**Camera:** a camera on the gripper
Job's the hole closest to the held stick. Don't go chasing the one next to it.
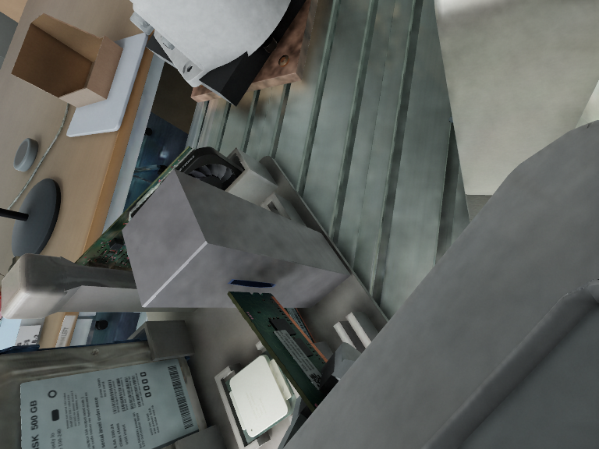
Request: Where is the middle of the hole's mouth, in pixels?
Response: [254, 284]

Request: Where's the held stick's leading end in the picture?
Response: [250, 293]

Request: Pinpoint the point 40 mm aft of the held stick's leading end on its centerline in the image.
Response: [302, 359]

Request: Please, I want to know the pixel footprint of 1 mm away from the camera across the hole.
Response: 0.8

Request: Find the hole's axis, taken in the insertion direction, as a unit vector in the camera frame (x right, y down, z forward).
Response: [-0.48, -0.72, 0.50]

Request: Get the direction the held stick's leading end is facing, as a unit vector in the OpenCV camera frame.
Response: [-0.62, -0.55, 0.56]

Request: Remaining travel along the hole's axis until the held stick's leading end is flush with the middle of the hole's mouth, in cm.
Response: 0.40 cm

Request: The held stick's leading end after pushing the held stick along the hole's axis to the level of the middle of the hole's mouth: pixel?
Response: [247, 286]

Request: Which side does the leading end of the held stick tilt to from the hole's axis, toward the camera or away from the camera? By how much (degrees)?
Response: Away, 8°

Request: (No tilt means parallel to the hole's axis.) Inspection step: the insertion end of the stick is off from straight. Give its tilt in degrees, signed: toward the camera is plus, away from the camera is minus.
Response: -8°

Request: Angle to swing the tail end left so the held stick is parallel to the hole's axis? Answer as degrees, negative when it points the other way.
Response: 10

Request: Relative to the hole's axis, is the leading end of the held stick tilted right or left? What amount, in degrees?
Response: Left, 10°

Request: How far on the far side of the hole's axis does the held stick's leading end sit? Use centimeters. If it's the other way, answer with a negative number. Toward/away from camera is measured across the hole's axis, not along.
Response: -0.11
